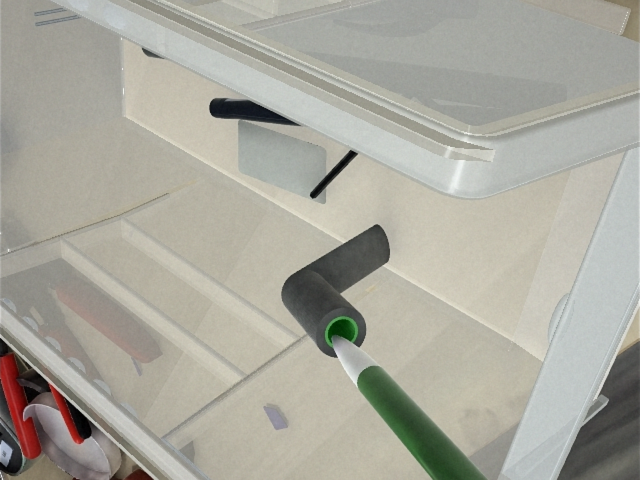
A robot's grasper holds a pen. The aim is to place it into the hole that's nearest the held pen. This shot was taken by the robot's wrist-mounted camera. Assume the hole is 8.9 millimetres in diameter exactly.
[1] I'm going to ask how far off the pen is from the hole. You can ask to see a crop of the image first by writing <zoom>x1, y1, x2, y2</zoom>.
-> <zoom>280, 290, 380, 390</zoom>
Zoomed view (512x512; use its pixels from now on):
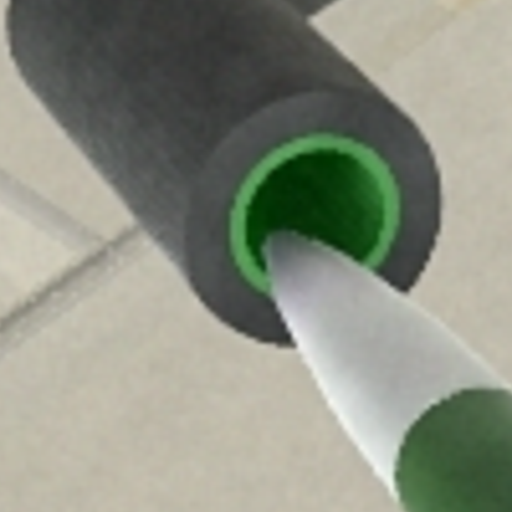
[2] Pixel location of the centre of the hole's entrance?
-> (315, 219)
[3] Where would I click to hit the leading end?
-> (274, 239)
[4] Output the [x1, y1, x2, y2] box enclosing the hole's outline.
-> [244, 149, 384, 289]
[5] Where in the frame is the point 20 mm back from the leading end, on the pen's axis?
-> (391, 372)
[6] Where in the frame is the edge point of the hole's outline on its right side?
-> (385, 211)
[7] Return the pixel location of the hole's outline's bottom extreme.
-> (314, 289)
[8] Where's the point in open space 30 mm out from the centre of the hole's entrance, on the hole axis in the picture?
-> (504, 423)
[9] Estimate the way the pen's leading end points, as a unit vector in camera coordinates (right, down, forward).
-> [-0.30, -0.24, 0.92]
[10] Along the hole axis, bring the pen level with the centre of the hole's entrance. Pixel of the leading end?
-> (259, 223)
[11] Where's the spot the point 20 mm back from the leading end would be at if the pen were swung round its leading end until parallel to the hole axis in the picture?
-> (393, 373)
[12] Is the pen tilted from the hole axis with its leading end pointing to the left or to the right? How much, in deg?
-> 0°
